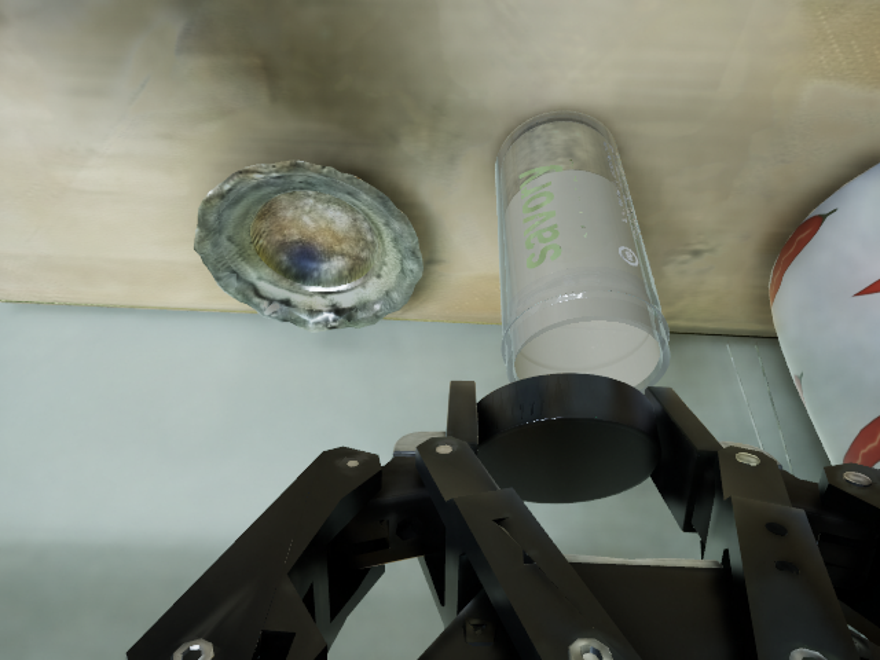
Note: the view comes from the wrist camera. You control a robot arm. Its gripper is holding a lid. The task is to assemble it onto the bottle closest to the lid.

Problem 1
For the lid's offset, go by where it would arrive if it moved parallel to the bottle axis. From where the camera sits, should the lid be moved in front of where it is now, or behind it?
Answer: in front
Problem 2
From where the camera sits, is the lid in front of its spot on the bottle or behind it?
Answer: behind
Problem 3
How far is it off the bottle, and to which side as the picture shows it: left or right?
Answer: 9.8 mm to the left
